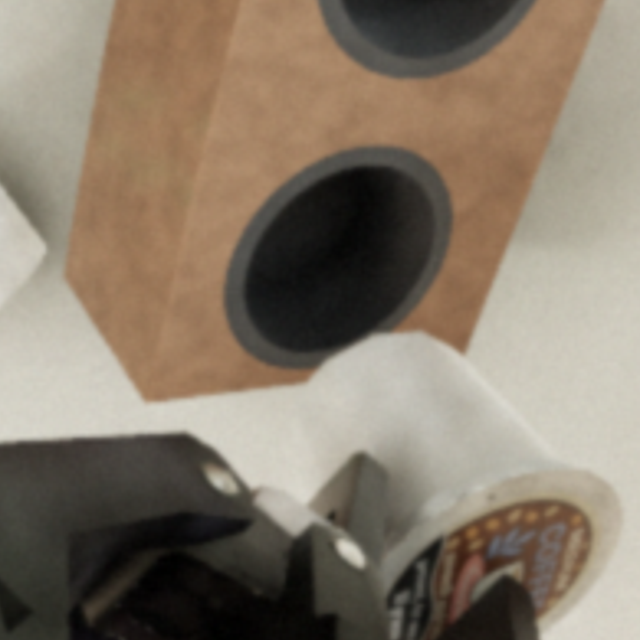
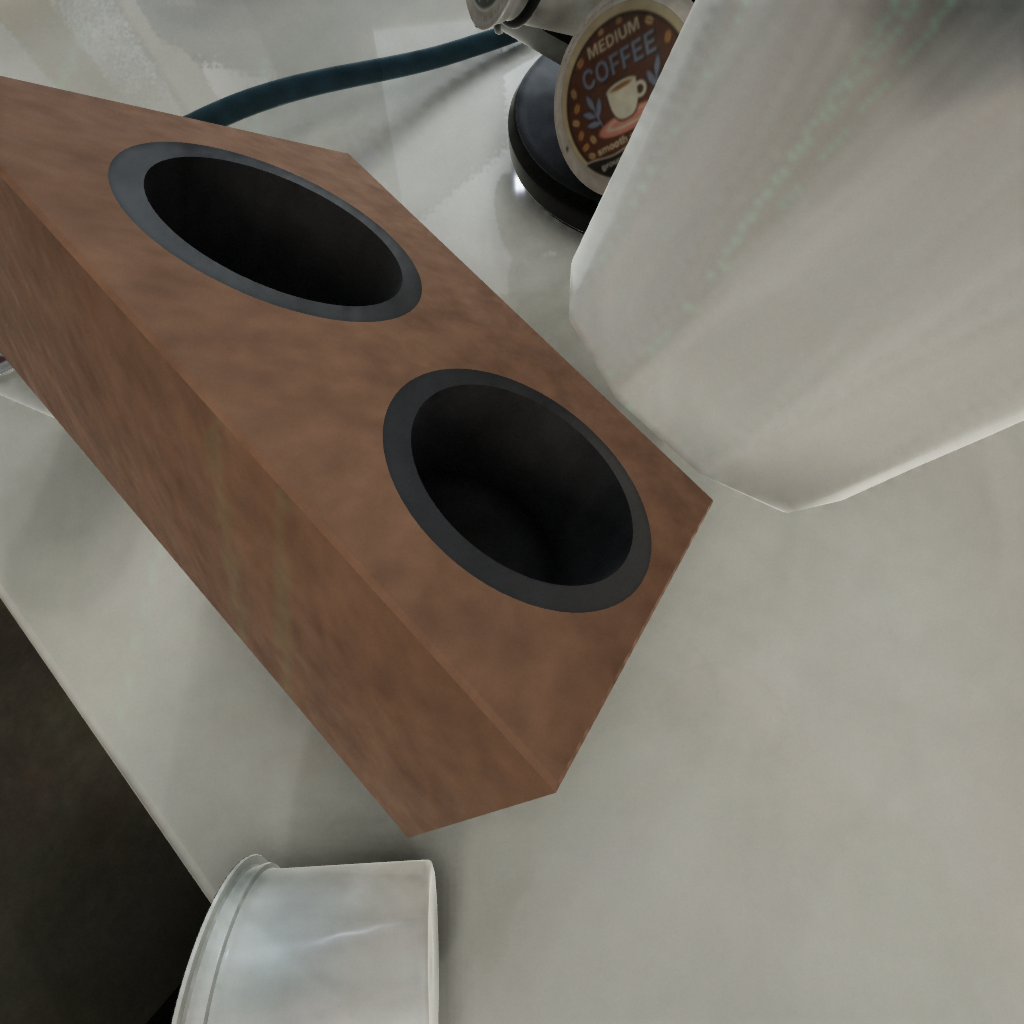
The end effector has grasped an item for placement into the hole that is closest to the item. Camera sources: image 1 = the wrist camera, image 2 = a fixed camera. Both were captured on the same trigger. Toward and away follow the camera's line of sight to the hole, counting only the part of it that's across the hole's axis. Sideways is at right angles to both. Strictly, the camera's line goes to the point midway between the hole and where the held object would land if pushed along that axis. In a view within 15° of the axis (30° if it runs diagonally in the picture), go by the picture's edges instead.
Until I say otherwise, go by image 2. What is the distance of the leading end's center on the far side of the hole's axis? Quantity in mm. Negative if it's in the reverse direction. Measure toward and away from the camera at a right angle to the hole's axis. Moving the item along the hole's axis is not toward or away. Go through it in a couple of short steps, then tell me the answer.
Image 2: leading end at (707, 371), hole at (532, 473)
Image 1: leading end at (374, 408), hole at (343, 262)
Let g be the gap along the axis, d the offset away from image 2's camera, and s the offset to the right in image 2
s ≈ 8.8 mm
In image 2 it looks 20.7 mm out along the axis: 0.81 g + 0.59 d - 0.04 s = 20.7
In image 1 it looks -14.9 mm across the axis (right is positive): 0.7 d - 0.71 s = -14.9
Solving: g = 35.0 mm, d = -12.4 mm
Answer: -12.4
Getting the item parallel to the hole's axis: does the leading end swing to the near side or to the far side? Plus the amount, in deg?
7 degrees to the near side
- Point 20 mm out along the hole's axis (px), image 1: (395, 315)
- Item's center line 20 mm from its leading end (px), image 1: (421, 480)
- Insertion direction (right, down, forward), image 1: [-0.53, -0.63, 0.57]
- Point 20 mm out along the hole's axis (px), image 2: (599, 390)
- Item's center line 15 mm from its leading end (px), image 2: (839, 240)
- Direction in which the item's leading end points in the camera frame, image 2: [-0.43, 0.51, 0.75]
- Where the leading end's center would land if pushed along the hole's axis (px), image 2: (541, 541)
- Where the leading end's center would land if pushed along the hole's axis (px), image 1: (285, 306)
